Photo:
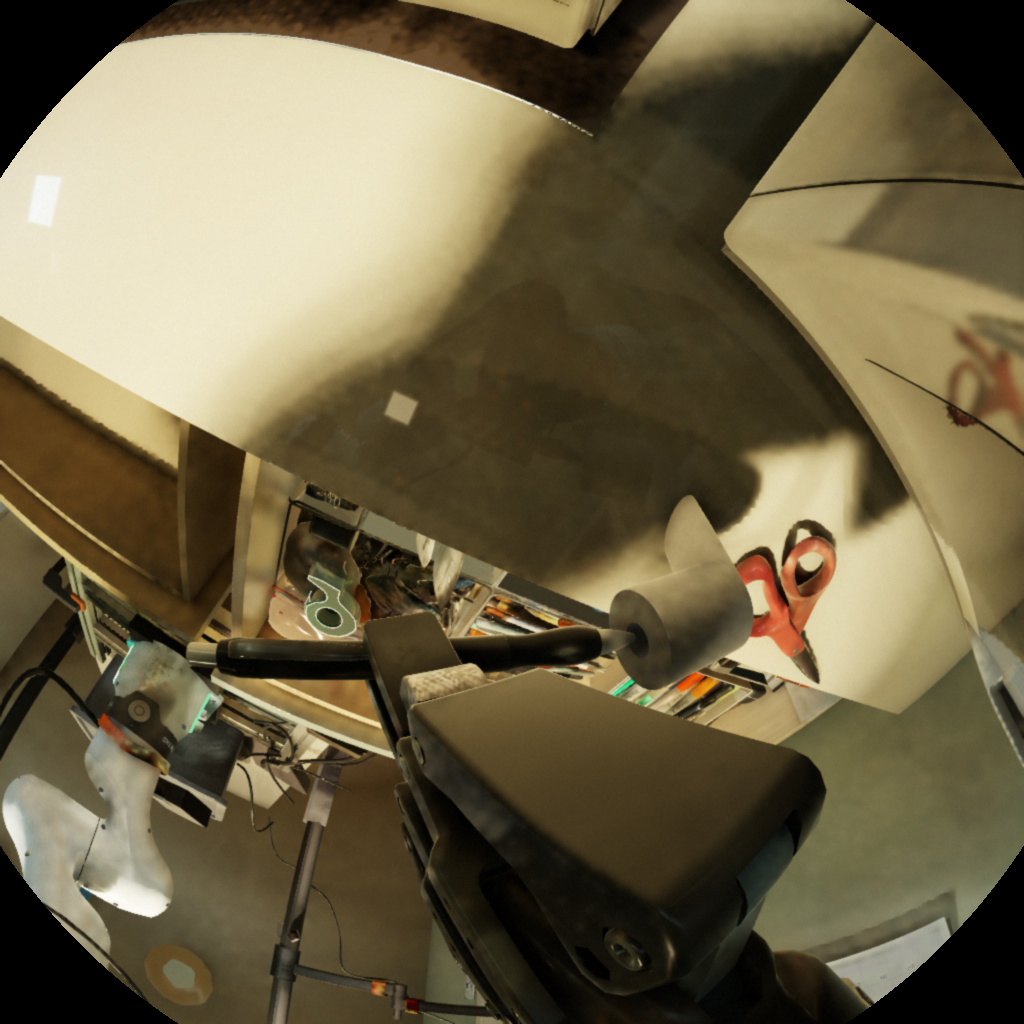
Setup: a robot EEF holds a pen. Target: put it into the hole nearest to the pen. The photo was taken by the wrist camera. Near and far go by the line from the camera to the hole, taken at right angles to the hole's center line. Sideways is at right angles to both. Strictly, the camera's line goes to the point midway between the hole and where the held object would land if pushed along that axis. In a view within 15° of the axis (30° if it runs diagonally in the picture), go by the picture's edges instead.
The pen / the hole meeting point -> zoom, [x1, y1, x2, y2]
[520, 590, 670, 740]
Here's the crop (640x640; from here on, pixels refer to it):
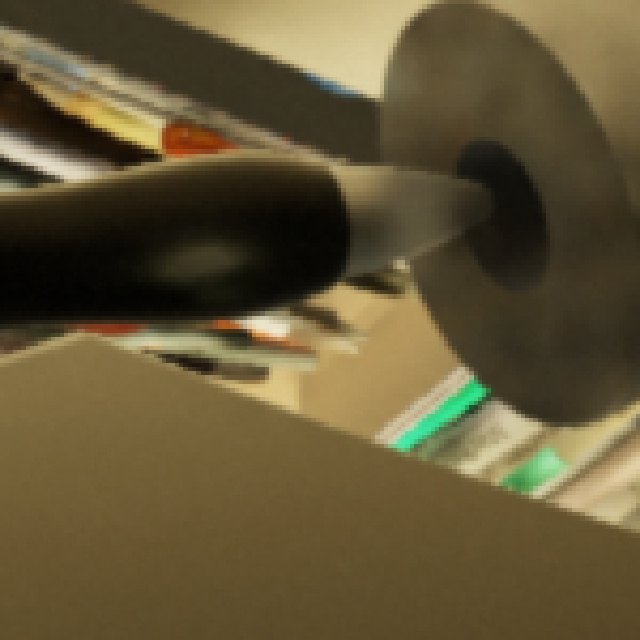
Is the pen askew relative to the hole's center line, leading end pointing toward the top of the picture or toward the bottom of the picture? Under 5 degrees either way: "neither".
down
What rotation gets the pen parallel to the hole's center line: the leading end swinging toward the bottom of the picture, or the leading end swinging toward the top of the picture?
up
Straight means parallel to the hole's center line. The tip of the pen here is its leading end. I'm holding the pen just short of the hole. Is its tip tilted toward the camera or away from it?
Away from the camera.
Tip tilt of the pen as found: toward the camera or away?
As found, the tip is tilted 5° away from the camera.
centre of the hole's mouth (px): (500, 216)
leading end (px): (487, 201)
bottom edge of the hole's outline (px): (527, 293)
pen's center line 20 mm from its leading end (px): (277, 230)
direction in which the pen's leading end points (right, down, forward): [0.94, 0.02, 0.33]
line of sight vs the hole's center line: 60 degrees
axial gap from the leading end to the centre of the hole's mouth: 0.6 mm
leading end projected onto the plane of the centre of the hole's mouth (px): (493, 198)
